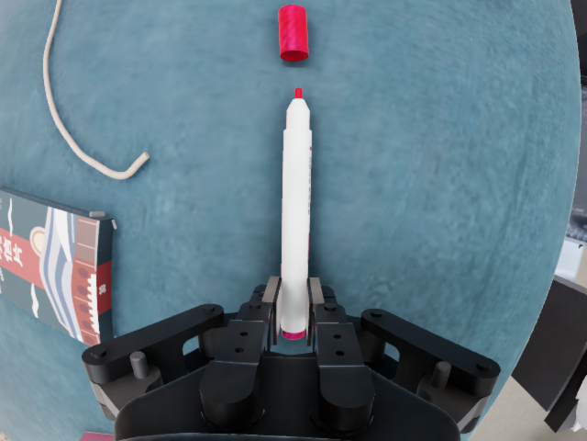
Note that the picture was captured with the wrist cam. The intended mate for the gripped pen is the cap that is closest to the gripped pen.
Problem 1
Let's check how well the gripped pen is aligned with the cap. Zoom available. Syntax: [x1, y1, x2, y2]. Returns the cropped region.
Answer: [240, 20, 380, 160]
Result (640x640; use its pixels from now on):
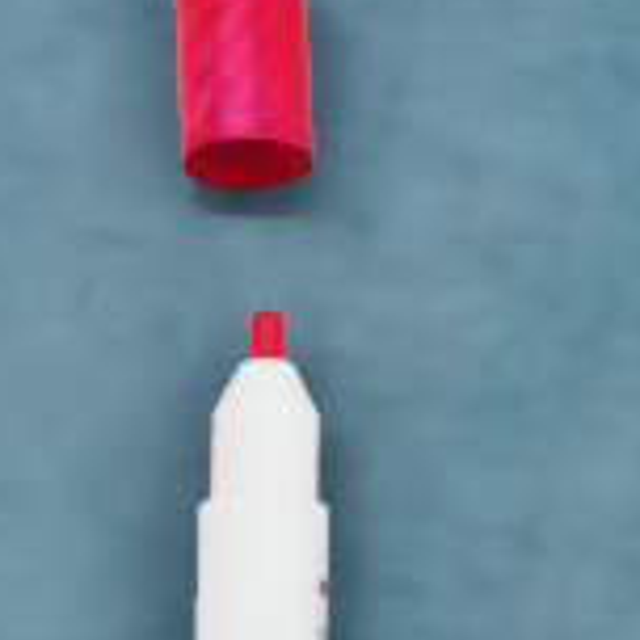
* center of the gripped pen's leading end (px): x=268, y=310
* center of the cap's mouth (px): x=248, y=165
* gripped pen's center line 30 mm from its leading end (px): x=262, y=558
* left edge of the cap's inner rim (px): x=190, y=168
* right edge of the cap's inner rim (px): x=305, y=163
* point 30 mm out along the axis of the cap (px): x=258, y=398
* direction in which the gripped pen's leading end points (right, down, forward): [0.02, -0.99, -0.11]
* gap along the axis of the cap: 0.0192 m
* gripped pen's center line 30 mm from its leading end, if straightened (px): x=278, y=560
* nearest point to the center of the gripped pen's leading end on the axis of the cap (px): x=254, y=311
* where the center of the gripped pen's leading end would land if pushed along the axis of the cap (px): x=261, y=164
